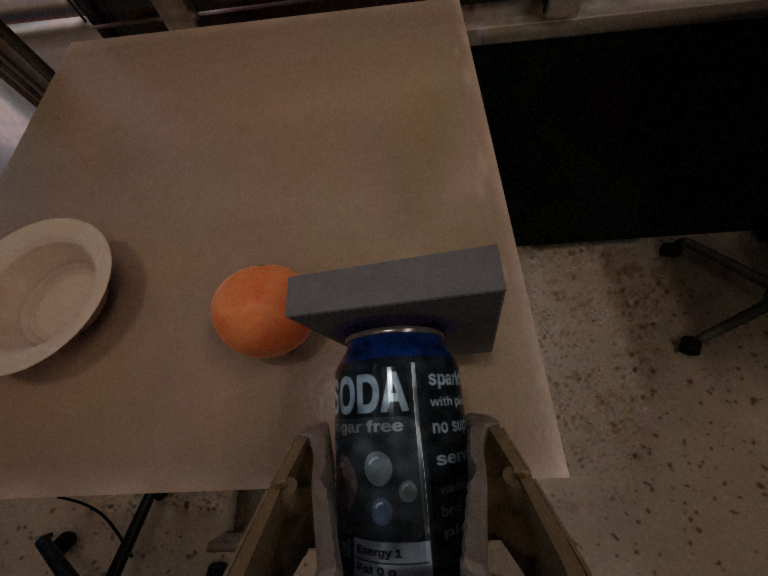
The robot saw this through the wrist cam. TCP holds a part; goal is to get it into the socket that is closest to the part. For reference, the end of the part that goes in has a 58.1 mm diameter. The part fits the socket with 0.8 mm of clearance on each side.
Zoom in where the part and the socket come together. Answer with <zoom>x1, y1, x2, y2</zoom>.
<zoom>230, 146, 660, 576</zoom>
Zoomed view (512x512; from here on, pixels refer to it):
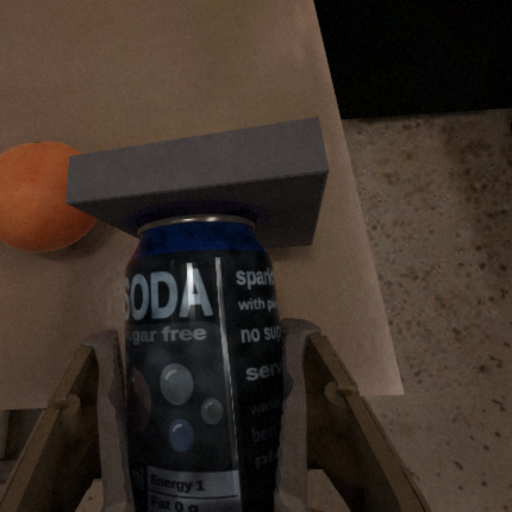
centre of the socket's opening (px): (196, 221)
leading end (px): (195, 228)
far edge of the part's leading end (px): (196, 239)
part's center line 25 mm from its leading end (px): (199, 283)
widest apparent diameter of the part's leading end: 116 px
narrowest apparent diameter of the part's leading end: 25 px
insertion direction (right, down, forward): [-0.03, -0.93, 0.37]
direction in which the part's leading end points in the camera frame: [-0.05, -0.93, 0.36]
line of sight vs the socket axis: 76°
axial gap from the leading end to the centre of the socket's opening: 4.4 mm
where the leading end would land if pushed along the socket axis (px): (195, 219)
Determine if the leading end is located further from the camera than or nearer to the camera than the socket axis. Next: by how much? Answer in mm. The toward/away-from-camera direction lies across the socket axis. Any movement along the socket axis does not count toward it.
Can't tell exactly from this view: somewhere between 8.0 mm nearer and 3.0 mm further. I'd look again from closer, or from another side.
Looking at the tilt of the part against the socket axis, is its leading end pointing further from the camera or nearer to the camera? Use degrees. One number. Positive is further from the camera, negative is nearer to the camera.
-1
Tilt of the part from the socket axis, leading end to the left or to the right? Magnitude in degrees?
1° left
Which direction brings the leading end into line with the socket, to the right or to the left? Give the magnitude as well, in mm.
0.4 mm right
